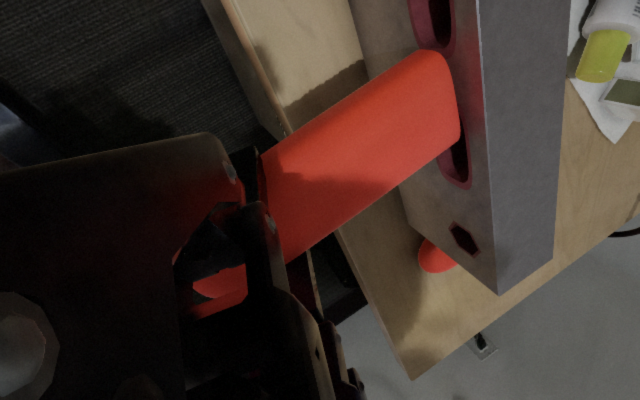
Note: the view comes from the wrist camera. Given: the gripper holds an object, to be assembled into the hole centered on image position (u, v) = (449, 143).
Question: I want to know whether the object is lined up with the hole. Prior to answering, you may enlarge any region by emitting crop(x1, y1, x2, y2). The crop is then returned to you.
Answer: crop(210, 0, 560, 350)
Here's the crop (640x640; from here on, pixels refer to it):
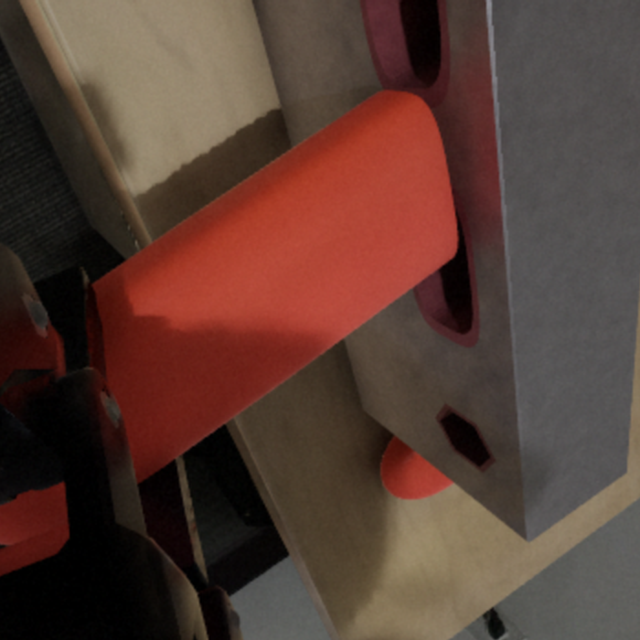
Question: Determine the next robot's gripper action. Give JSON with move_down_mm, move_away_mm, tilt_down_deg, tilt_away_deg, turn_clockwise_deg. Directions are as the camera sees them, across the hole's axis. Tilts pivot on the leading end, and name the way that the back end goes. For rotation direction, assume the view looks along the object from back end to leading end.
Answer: {"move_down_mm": 18.7, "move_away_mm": 16.7, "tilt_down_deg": -4, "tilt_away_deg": 1, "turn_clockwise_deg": 0}
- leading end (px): [417, 179]
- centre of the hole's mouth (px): [437, 262]
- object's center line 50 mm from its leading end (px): [232, 307]
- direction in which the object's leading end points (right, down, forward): [0.81, -0.57, 0.16]
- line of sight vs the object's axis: 57°
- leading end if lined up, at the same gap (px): [423, 271]
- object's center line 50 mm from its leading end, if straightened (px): [221, 292]
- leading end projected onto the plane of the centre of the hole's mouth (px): [433, 170]
